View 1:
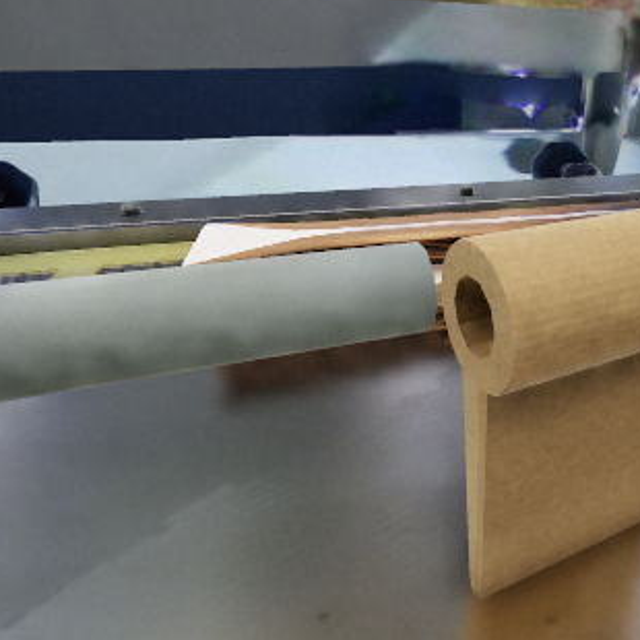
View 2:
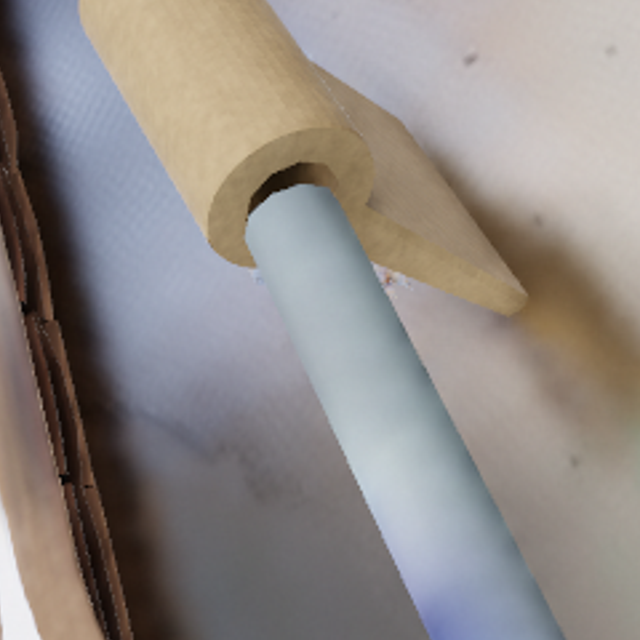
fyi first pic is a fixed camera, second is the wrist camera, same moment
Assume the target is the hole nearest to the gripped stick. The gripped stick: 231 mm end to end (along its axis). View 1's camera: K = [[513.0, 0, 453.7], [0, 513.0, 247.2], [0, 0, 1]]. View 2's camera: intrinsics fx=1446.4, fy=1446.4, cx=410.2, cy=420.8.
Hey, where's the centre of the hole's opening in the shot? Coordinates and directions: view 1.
[473, 316]
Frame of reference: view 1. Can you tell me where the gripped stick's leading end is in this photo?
[422, 286]
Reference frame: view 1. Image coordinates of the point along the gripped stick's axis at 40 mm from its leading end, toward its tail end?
[96, 330]
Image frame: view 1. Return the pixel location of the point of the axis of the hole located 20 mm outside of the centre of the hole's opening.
[348, 346]
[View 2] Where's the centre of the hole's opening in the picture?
[292, 200]
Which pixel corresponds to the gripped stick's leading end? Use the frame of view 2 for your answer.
[292, 220]
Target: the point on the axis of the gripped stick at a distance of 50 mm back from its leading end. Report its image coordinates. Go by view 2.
[453, 547]
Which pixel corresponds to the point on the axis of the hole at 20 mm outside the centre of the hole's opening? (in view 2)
[359, 304]
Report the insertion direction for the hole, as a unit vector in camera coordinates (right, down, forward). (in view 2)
[-0.46, -0.73, 0.49]
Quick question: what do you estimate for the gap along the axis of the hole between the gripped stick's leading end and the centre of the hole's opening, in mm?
9.0 mm
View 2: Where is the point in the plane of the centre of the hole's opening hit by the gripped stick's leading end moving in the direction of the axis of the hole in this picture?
[263, 174]
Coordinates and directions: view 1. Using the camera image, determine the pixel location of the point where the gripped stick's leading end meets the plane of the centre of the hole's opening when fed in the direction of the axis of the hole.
[477, 275]
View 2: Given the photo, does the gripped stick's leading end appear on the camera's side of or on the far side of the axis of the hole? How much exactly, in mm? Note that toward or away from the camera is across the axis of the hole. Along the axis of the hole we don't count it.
camera's side, 7.6 mm
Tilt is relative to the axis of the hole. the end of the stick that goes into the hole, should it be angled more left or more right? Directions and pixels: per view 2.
left
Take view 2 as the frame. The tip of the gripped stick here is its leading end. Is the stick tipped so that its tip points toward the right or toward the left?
Its tip points toward the right.
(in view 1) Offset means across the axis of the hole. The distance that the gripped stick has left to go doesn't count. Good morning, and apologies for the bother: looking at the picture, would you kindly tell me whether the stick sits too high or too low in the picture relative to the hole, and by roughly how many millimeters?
Too high, by 6.0 mm
